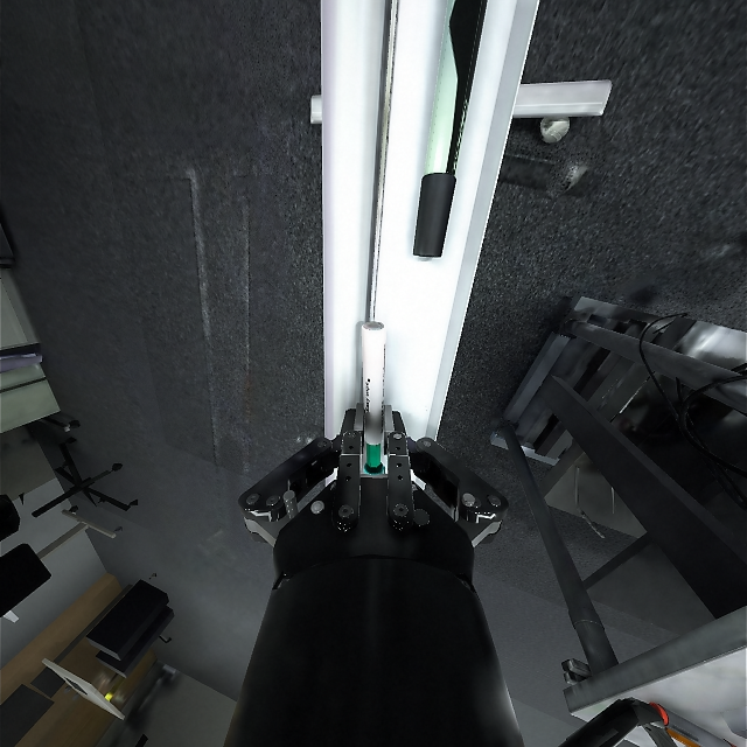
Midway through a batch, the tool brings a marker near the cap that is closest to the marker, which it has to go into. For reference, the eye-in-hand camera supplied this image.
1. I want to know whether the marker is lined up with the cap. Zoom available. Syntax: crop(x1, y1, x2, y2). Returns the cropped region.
crop(290, 400, 410, 520)
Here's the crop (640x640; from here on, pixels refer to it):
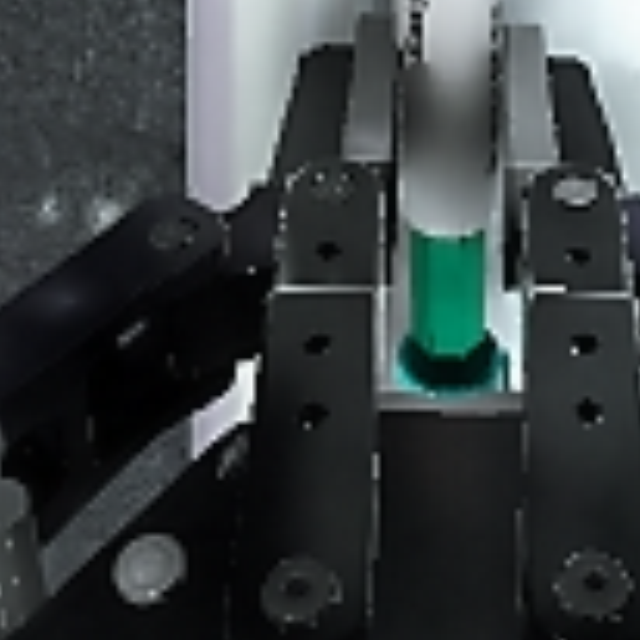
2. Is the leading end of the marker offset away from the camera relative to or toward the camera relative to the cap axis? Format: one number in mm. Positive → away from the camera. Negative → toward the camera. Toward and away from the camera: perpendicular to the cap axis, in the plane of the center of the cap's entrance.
4.0
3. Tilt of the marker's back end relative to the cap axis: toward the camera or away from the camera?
Toward
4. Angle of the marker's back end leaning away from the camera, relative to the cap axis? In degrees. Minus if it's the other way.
-9
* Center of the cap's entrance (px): [449, 354]
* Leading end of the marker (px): [448, 324]
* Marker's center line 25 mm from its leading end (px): [448, 229]
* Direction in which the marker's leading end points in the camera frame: [0.00, 0.84, 0.54]
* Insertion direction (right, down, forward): [0.00, 0.92, 0.40]
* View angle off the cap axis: 45°
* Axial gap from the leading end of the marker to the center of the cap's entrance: 3.0 mm
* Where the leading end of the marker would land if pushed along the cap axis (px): [448, 337]
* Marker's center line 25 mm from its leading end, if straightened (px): [448, 213]
